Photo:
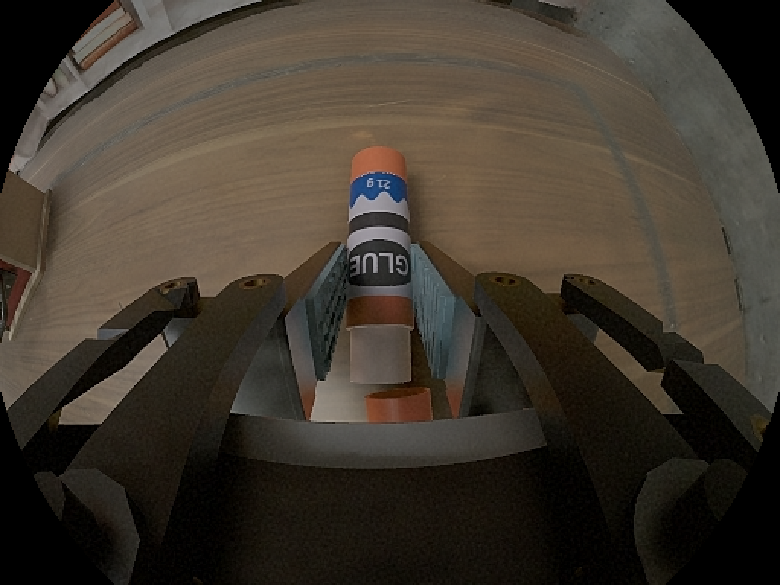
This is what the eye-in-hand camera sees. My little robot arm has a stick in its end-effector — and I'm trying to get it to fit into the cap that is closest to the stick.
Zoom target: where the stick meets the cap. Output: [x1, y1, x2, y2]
[220, 240, 480, 500]
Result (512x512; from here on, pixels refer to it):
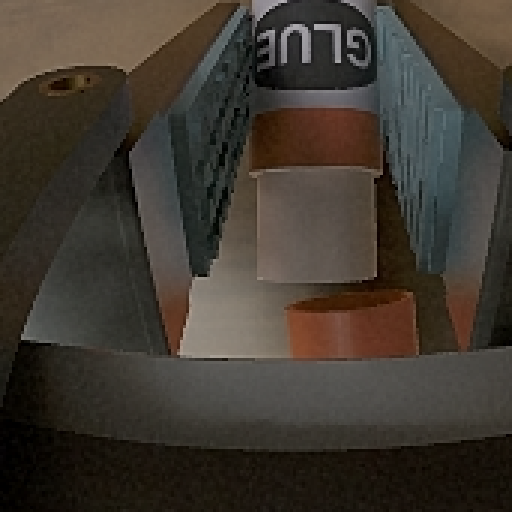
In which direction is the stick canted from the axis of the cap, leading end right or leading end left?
left
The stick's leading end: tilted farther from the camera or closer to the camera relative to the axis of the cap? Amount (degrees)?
1 degree closer
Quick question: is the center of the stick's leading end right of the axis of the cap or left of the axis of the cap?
left
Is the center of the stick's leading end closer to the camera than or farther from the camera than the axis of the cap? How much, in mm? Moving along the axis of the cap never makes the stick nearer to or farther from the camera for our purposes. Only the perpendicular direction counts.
Unclear from this view: probably between 9.0 mm closer and 9.0 mm farther. I'd look again from closer, or from another side.
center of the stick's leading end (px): (317, 277)
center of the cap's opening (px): (349, 301)
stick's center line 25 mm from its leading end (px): (315, 149)
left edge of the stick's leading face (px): (258, 277)
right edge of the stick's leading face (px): (376, 276)
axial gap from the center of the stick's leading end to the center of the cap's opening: 6.0 mm
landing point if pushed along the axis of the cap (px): (320, 307)
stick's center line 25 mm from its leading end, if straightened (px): (305, 150)
